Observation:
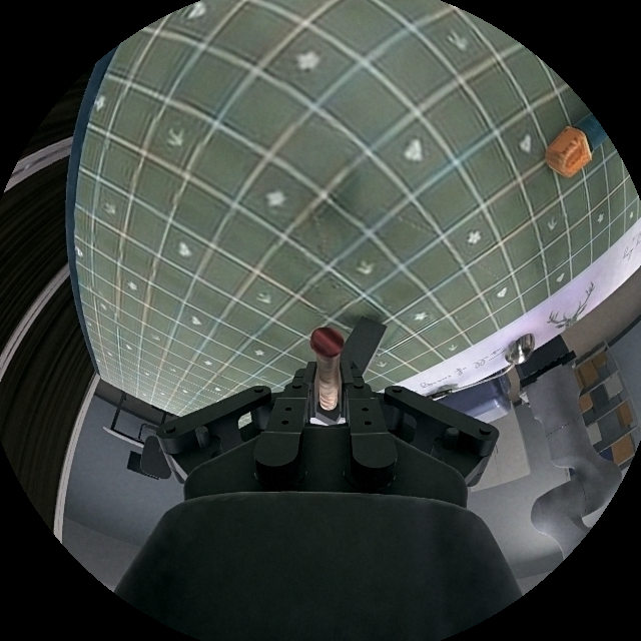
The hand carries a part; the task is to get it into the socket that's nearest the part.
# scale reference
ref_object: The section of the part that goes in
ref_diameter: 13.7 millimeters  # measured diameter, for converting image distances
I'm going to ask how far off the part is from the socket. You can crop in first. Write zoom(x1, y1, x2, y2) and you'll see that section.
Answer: zoom(280, 340, 390, 450)
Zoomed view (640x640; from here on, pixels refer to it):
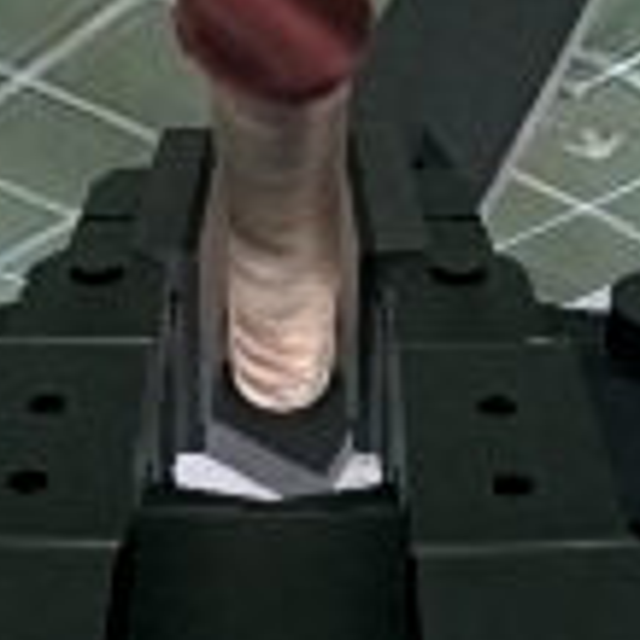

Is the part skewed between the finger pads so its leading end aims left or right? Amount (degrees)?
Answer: 0°

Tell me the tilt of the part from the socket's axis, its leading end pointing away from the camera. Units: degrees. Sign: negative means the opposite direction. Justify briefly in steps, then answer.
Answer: If it were straight, the part would be seen about 22° from end-on
It's seen about 24° from end-on
Its rear end leans 24 - 22 = 2° away from the camera, so its leading end points toward the camera
Final answer: -2

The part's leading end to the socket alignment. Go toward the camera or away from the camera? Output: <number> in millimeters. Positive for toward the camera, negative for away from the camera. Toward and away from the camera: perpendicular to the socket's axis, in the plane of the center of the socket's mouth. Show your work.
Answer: Leading end at (282, 368), socket at (281, 356)
Gap along the axis ≈ 8.4 mm
Pushed straight in, it lands at (281, 389)
Its miss has a component of 33.4 px toward the camera
Scale that way ≈ 6.22 px/mm
Offset = 33.4 / 6.22 = 5.4 mm
Final answer: -5.4

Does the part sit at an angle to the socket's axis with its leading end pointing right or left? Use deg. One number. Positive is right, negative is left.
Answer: +1

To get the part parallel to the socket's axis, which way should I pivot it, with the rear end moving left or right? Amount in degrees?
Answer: 1° right

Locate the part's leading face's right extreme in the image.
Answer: (331, 370)

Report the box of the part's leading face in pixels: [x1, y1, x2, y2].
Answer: [232, 325, 331, 413]

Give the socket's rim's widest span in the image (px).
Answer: 126

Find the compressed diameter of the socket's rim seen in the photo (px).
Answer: 113

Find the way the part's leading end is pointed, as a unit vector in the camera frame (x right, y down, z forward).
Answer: [0.03, 0.70, 0.71]

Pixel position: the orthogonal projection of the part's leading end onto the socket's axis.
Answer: (282, 334)

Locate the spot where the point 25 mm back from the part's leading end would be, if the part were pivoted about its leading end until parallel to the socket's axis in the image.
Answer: (285, 295)
